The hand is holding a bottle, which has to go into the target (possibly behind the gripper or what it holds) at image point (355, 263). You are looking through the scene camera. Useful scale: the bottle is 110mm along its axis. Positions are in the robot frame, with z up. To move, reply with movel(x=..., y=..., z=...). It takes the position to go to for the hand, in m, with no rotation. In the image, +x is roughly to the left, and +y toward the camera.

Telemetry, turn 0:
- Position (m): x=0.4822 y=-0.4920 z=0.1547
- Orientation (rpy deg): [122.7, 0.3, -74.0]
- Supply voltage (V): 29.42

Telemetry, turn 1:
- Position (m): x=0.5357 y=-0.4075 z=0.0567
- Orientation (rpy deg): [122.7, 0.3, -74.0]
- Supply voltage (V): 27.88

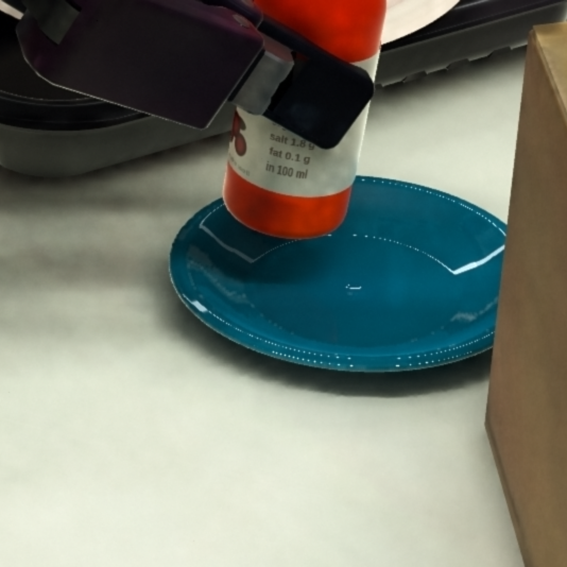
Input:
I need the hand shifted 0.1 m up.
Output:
movel(x=0.5357, y=-0.4075, z=0.1567)
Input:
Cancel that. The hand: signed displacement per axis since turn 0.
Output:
x=0.0535 y=0.0845 z=-0.0980
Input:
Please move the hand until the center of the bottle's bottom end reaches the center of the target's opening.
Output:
movel(x=0.5156, y=-0.3972, z=0.0487)
